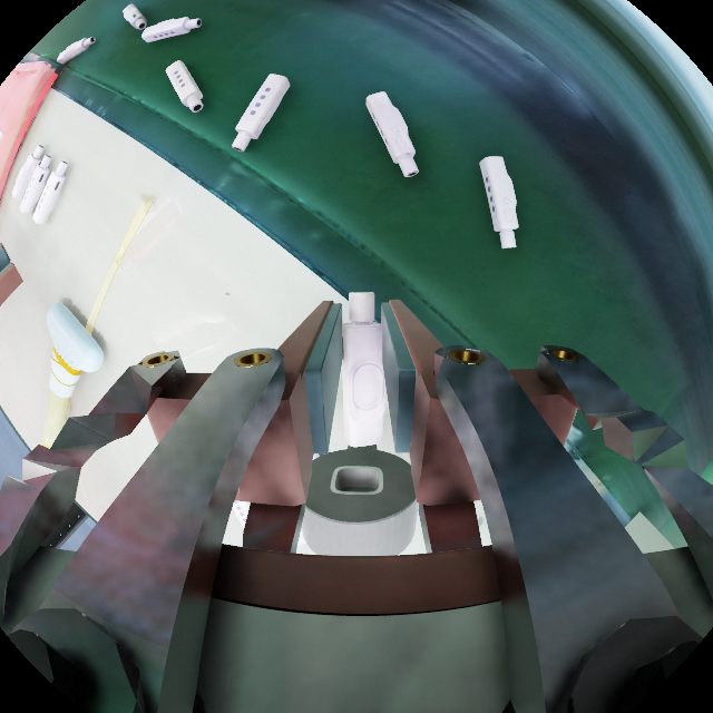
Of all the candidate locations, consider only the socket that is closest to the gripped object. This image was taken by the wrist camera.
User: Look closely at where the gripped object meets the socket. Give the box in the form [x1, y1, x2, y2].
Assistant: [240, 310, 480, 550]
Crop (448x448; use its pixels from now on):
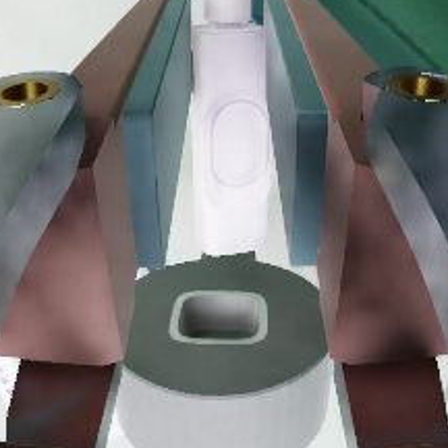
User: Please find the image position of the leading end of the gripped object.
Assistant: [230, 240]
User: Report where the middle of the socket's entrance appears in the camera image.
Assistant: [219, 316]
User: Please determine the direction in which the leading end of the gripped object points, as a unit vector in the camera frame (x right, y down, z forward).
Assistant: [0.02, 0.97, 0.25]
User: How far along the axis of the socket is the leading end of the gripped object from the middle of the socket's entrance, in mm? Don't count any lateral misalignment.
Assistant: 13.5 mm
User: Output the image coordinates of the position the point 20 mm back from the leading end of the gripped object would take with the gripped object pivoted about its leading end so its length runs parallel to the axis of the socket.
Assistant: [229, 153]
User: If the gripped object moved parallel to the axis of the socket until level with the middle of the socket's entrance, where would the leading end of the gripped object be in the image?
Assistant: [231, 292]
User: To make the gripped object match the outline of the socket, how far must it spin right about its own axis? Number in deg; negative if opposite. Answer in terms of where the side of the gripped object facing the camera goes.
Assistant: -17
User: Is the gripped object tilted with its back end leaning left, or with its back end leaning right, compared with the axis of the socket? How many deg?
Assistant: 0°
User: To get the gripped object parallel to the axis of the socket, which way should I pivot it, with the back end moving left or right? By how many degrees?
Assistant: 0°
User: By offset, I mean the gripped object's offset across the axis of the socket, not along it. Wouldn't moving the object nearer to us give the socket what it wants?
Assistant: Yes
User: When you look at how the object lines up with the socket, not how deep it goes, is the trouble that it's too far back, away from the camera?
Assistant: Yes
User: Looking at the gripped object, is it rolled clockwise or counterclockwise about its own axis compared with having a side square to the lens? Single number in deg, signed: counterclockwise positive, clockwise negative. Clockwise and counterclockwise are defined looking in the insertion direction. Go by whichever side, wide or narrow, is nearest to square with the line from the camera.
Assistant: 15
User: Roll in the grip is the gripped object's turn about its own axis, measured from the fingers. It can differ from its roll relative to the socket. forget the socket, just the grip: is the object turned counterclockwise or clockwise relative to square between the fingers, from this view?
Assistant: counterclockwise
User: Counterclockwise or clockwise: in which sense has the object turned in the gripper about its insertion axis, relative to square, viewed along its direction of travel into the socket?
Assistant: Counterclockwise
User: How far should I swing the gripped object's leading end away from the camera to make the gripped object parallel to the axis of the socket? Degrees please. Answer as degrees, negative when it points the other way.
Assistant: -1
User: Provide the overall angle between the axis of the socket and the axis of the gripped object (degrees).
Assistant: 1
